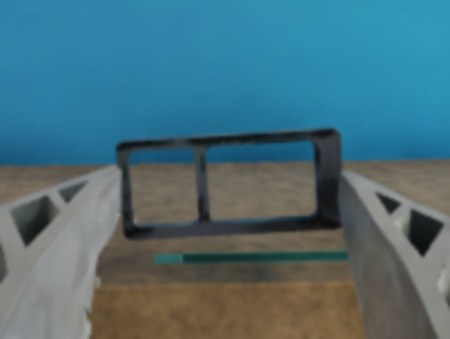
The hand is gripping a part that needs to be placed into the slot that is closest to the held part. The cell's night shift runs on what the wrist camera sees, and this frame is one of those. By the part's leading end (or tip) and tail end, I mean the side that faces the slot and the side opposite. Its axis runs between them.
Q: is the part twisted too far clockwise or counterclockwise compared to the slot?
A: counterclockwise

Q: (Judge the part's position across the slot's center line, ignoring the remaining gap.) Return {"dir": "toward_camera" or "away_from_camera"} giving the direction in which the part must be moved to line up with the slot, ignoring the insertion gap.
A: {"dir": "away_from_camera"}

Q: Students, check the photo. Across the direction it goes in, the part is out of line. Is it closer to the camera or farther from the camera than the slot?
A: Closer

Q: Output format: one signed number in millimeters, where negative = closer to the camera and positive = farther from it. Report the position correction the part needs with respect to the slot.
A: 6.5

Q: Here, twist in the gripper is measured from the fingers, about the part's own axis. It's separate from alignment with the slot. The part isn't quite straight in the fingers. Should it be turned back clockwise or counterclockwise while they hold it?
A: It should be turned back clockwise, 7 degrees.

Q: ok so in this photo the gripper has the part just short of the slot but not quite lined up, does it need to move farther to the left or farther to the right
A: farther to the right

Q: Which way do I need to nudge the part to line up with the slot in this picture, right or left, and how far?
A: Right, 8.0 mm
